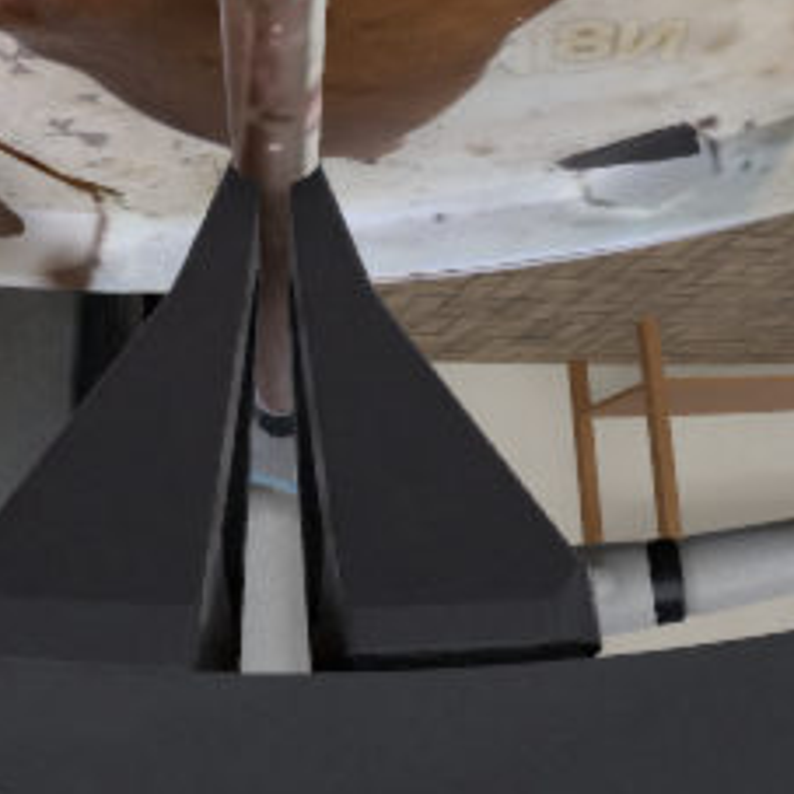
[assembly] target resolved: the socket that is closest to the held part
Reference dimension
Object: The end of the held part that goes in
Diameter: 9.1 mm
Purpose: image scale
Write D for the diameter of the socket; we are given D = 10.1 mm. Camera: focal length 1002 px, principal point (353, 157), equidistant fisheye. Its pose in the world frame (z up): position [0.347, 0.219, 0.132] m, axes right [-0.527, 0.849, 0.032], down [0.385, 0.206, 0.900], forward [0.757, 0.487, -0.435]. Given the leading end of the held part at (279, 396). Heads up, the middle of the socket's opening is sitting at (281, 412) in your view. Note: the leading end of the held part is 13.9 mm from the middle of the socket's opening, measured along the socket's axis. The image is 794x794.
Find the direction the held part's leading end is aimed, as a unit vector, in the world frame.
[0.85, 0.46, 0.25]
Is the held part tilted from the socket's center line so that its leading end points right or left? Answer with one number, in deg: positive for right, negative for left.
0
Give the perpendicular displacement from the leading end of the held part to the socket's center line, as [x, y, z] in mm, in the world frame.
[-0.1, 0.1, 0.3]
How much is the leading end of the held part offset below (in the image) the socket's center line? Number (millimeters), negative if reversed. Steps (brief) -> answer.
Leading end at (279, 396), socket at (281, 412)
Gap along the axis ≈ 13.9 mm
Pushed straight in, it lands at (280, 411)
Its miss has a component of 1.7 px up in the image
Scale that way ≈ 4.97 px/mm
Offset = 1.7 / 4.97 = 0.3 mm
Final answer: -0.3
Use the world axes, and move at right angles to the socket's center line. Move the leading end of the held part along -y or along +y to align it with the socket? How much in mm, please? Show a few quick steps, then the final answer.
Move right ≈ 0.1 mm, along [-0.48, 0.88, 0.03]
Move down in the image ≈ 0.3 mm, along [0.02, -0.03, 1.00]
y: 0.1 × 0.88 + 0.3 × -0.03 = 0.1 mm
Final answer: 0.1 mm +y
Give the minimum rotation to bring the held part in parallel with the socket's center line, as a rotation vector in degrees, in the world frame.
[-7, 13, 0]
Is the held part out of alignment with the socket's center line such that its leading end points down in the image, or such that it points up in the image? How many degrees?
14° down
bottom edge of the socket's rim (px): (280, 437)
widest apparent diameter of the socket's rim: 51 px
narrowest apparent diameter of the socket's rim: 49 px
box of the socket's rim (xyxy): [256, 387, 306, 437]
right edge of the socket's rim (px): (307, 413)
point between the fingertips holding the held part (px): (275, 176)
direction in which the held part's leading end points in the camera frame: [-0.05, 0.65, 0.76]
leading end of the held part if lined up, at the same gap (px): (280, 397)
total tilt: 14°
